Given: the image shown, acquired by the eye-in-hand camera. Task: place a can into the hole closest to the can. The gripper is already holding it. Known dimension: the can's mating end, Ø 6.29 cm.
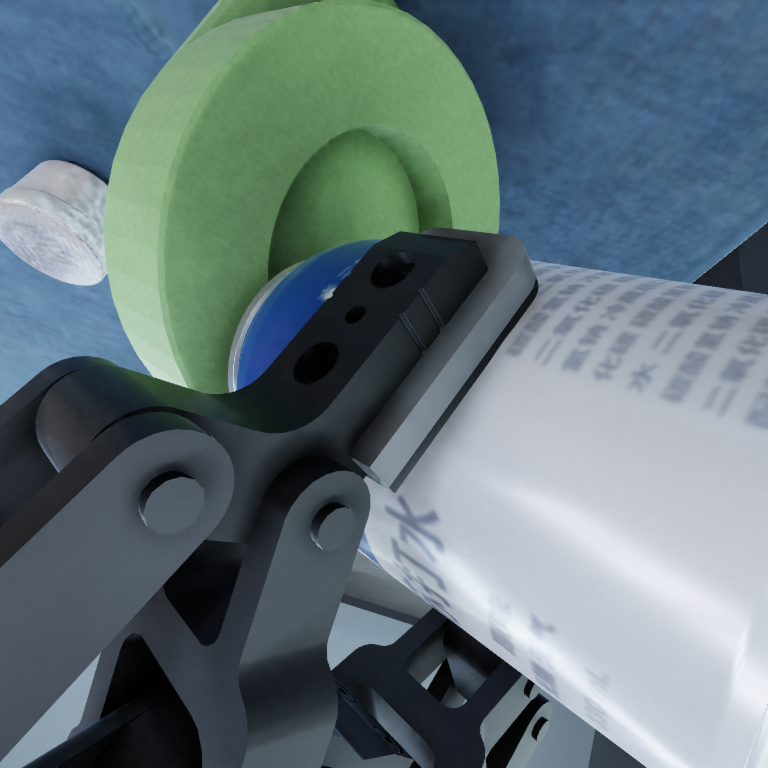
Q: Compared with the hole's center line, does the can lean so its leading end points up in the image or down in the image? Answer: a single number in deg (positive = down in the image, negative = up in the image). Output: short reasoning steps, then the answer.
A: Leading end at [321, 361]
50 mm back along its center line: [473, 424]
If it were straight, that would be at [479, 432]
The difference has a component of 7.3 px up in the image
At about 4.99 px/mm, that's 7.3 / 4.99 = 1.5 mm
Its back end leans asin(1.5 / 50) = 2° that way, so its leading end points down in the image
Answer: 2
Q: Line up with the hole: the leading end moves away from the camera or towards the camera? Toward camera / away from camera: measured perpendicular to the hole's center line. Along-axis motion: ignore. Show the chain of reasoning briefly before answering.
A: Leading end at [321, 361], hole at [373, 263]
Gap along the axis ≈ 4.9 mm
Pushed straight in, it lands at [310, 355]
Its miss has a component of 31.4 px towards the camera
Scale that way ≈ 2.7 px/mm
Offset = 31.4 / 2.7 = 11.6 mm
Answer: away
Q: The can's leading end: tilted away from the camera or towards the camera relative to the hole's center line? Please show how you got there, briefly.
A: If it were straight, the can would be seen about 44° from end-on
It's seen about 40° from end-on
Its back end leans 44 - 40 = 4° towards the camera, so its leading end points away from the camera
Answer: away
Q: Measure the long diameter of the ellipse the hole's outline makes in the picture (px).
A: 258 px
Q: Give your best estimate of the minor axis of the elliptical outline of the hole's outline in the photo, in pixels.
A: 180 px
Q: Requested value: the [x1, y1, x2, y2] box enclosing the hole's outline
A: [268, 125, 452, 382]
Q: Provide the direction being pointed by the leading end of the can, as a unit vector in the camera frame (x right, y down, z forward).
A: [-0.67, -0.28, 0.68]
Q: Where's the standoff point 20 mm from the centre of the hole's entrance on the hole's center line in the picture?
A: [428, 277]
